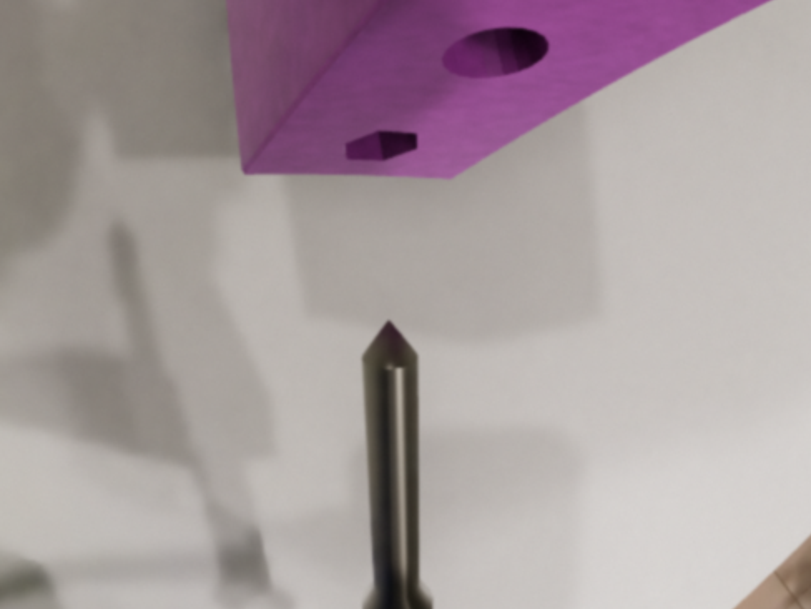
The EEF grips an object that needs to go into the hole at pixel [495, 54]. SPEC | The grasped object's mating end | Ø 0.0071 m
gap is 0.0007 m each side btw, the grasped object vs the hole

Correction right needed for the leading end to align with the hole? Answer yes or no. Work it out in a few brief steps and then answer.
Leading end at (388, 319), hole at (495, 54)
Gap along the axis ≈ 20.2 mm
Pushed straight in, it lands at (353, 84)
Its miss has a component of 146.0 px left
Scale that way ≈ 12.38 px/mm
Offset = 146.0 / 12.38 = 11.8 mm
So: Yes

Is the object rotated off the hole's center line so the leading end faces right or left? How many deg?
9 degrees right

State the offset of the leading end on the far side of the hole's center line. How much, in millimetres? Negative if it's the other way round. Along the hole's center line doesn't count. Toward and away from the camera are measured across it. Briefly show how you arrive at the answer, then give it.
Leading end at (388, 319), hole at (495, 54)
Gap along the axis ≈ 20.2 mm
Pushed straight in, it lands at (353, 84)
Its miss has a component of 7.1 px away from the camera
Scale that way ≈ 5.46 px/mm
Offset = 7.1 / 5.46 = 1.3 mm
So: 1.3

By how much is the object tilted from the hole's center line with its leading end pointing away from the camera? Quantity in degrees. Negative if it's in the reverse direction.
-29

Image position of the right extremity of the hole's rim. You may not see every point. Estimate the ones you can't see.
(549, 48)

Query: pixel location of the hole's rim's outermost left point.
(441, 61)

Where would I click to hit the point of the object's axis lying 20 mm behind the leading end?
(394, 525)

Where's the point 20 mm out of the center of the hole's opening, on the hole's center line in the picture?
(541, 291)

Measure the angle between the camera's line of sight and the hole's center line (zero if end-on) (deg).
62

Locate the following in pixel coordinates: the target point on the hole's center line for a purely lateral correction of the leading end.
(542, 293)

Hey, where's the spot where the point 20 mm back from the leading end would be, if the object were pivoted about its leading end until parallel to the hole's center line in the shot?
(426, 574)
